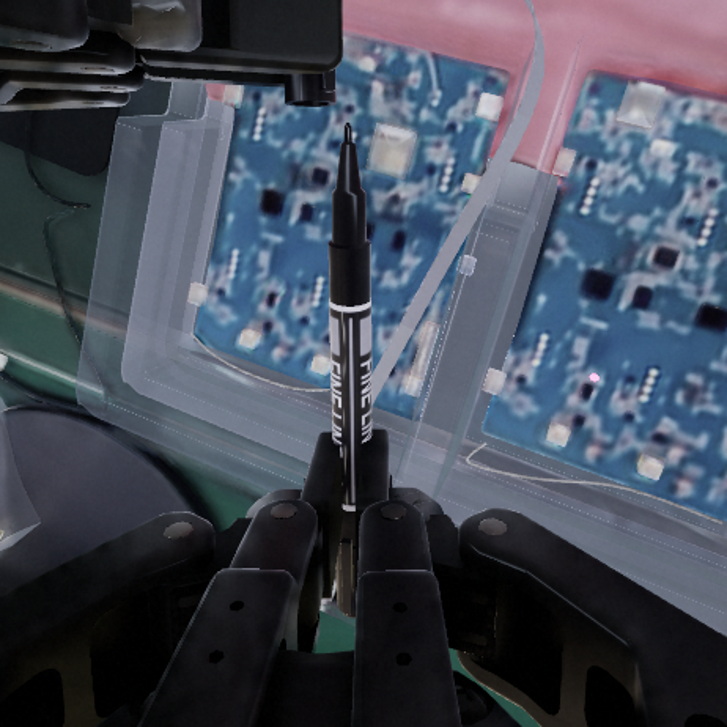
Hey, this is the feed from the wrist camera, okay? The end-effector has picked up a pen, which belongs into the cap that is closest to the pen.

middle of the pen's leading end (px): (347, 122)
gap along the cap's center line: 4.1 mm
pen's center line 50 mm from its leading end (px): (350, 337)
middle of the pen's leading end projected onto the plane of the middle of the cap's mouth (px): (347, 102)
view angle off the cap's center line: 83°

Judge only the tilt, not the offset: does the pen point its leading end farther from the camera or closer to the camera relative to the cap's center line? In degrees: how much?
closer, 12°

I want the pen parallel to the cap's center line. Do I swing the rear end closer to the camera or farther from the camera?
closer
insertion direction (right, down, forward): [0.01, -0.99, -0.14]

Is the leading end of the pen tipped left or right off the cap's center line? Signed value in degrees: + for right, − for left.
-1

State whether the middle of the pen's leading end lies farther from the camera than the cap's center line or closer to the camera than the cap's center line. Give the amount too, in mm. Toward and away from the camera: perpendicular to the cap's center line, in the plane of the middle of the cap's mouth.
Hard to tell from this view: somewhere between 11.0 mm closer and 0.0 mm. I'd look again from closer, or from another side.
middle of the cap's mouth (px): (310, 103)
